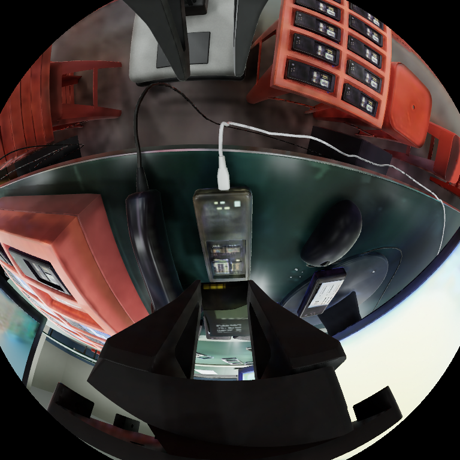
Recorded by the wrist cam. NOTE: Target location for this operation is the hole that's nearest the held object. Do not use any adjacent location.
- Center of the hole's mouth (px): (227, 261)
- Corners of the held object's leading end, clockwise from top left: (198, 282), (249, 279), (248, 326), (209, 328)
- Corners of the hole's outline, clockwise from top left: (205, 241), (246, 239), (245, 277), (212, 278)

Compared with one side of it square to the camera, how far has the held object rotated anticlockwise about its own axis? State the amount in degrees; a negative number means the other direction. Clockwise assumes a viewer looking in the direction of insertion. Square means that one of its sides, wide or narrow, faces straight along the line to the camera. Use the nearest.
5

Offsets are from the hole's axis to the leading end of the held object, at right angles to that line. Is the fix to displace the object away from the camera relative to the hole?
Yes

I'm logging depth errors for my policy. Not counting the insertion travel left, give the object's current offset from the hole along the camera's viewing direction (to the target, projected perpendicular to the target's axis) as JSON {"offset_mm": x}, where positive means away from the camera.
{"offset_mm": -9.7}

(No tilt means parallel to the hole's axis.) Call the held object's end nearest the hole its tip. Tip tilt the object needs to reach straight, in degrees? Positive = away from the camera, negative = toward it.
-14°
